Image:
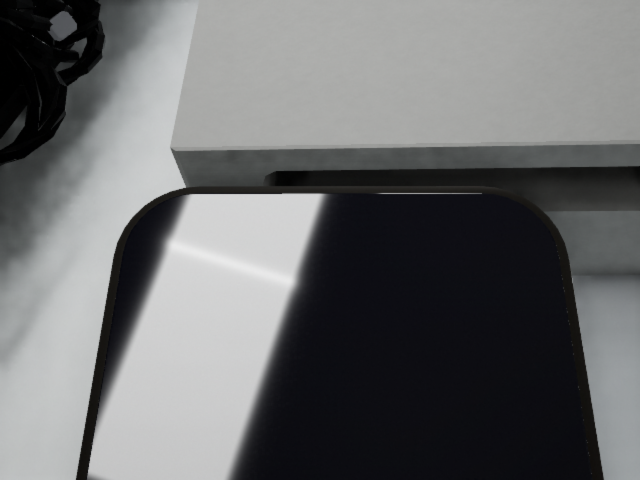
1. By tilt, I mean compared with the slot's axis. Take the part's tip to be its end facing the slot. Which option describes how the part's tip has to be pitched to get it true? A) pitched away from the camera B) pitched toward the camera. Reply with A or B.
A
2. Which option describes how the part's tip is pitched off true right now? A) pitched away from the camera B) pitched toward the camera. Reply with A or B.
B
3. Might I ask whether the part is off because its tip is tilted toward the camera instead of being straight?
Yes
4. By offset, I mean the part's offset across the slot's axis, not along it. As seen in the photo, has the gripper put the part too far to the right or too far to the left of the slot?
It has put it too far to the left.
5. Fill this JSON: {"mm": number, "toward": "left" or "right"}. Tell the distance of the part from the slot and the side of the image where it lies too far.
{"mm": 23, "toward": "left"}
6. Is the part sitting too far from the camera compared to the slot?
No
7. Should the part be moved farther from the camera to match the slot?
Yes
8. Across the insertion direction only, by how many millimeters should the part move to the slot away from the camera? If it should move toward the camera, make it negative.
+10 mm
